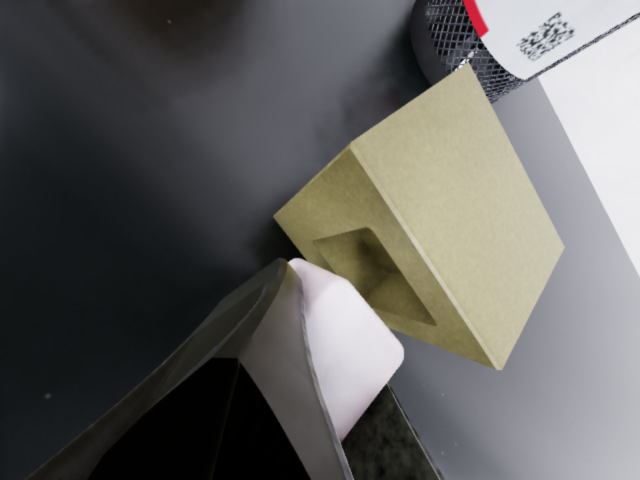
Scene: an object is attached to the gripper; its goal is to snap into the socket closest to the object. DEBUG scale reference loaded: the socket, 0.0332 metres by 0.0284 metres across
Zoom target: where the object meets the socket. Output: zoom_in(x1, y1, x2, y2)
zoom_in(300, 180, 510, 390)
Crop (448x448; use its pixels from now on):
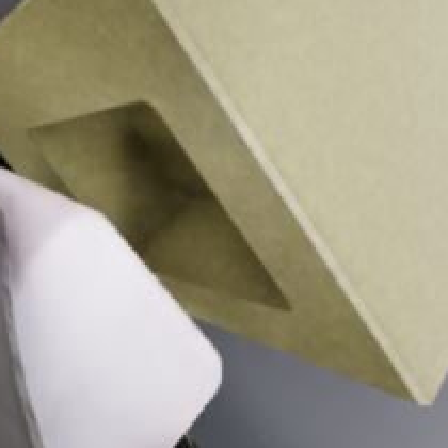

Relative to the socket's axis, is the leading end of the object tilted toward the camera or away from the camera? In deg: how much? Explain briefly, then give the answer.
Leading end at (94, 245)
10 mm back along its center line: (38, 306)
If it were straight, that would be at (38, 304)
The difference has a component of 1.6 px away from the camera
At about 1.11 px/mm, that's 1.6 / 1.11 = 1.4 mm
Its tail end leans asin(1.4 / 10) = 8° that way, so its leading end points toward the camera
=> toward, 8 deg

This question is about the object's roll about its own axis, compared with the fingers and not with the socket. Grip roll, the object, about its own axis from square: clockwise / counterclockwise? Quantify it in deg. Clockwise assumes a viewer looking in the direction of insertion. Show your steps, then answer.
Across its leading end, its midline runs from (33, 174) to (149, 308)
Square in the fingers, that would run from (34, 174) to (148, 307)
So it's rolled about 1° counterclockwise
=> counterclockwise, 1 deg

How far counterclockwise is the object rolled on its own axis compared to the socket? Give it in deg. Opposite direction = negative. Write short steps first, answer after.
Across its leading end, its midline runs from (33, 174) to (149, 308)
Matched to the socket, that would run from (29, 173) to (155, 312)
So it's rolled about 6° clockwise
=> -6

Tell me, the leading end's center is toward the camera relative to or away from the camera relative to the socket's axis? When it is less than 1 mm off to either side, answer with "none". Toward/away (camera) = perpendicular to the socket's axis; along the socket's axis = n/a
none

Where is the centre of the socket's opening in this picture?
(133, 204)

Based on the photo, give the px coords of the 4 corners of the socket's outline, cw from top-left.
(24, 130), (148, 98), (298, 315), (125, 264)

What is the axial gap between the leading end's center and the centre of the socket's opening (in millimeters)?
7.7 mm

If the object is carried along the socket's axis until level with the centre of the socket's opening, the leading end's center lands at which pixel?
(134, 204)
